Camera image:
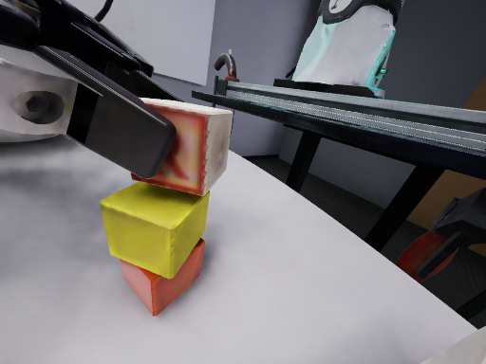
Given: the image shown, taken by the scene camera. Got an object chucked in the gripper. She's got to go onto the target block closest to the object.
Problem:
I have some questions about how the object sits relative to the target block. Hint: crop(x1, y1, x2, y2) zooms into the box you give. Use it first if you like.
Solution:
crop(70, 70, 290, 290)
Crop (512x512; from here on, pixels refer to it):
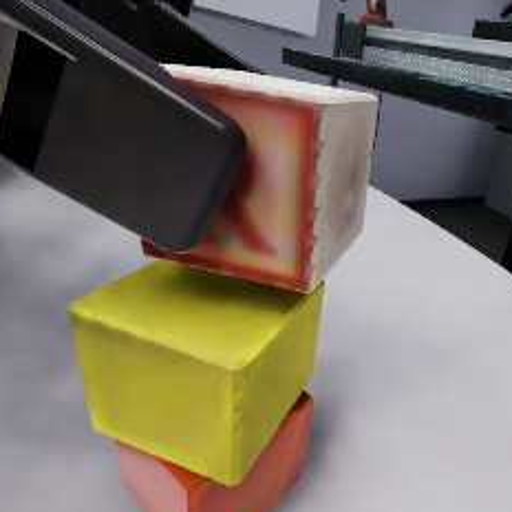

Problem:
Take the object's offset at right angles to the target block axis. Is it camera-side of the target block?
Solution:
No.
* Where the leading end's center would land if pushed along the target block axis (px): (266, 272)
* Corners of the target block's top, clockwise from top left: (58, 303), (200, 236), (329, 276), (239, 369)

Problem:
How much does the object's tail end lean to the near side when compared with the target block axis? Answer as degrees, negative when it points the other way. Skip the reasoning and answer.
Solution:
-2

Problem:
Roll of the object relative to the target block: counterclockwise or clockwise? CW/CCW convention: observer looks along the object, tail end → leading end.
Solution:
Counterclockwise

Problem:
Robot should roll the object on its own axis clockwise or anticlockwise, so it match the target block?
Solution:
clockwise
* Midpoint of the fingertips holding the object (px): (269, 171)
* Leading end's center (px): (268, 243)

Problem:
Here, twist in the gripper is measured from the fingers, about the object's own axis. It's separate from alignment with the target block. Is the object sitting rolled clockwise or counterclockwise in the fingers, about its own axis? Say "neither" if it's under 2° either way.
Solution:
Clockwise

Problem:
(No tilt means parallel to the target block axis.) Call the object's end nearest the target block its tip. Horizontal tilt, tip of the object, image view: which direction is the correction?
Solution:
Left

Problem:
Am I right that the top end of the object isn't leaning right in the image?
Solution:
Yes
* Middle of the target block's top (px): (216, 287)
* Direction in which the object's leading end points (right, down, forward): [-0.15, 0.89, 0.42]
